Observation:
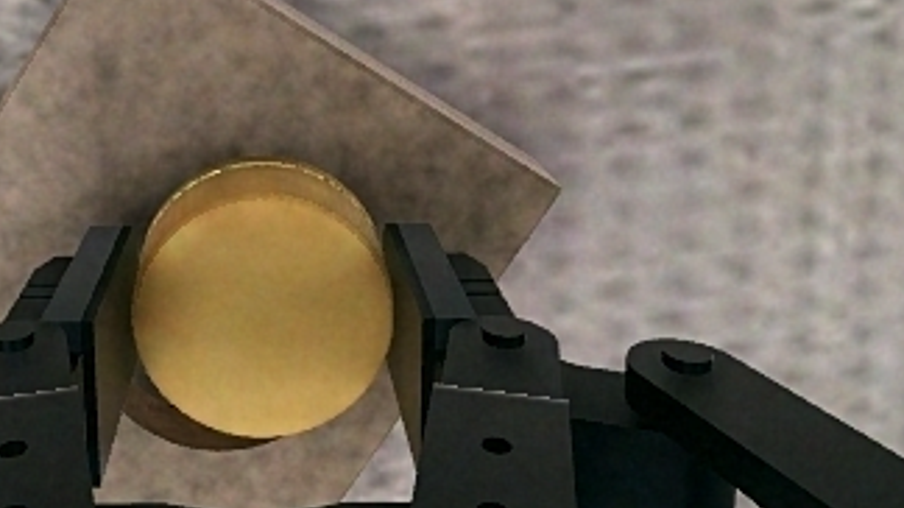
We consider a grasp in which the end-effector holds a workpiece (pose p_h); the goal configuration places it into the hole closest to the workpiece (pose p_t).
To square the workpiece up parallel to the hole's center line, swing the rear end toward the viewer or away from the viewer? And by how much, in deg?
Toward, 1 degree
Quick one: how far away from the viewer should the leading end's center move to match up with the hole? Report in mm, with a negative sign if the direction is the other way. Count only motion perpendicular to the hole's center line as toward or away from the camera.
11.6
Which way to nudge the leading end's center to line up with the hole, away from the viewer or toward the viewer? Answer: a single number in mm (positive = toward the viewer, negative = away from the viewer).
-11.6
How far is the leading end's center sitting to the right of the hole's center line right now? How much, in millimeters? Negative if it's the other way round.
6.7
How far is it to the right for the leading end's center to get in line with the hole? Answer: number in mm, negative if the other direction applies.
-6.7
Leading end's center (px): [261, 271]
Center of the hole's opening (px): [219, 328]
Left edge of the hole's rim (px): [85, 324]
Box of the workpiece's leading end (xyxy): [140, 155, 382, 382]
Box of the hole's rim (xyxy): [85, 199, 353, 451]
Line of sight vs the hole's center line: 26 degrees
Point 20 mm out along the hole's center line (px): [215, 389]
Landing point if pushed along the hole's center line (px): [261, 265]
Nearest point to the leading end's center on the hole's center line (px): [219, 336]
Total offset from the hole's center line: 13.4 mm
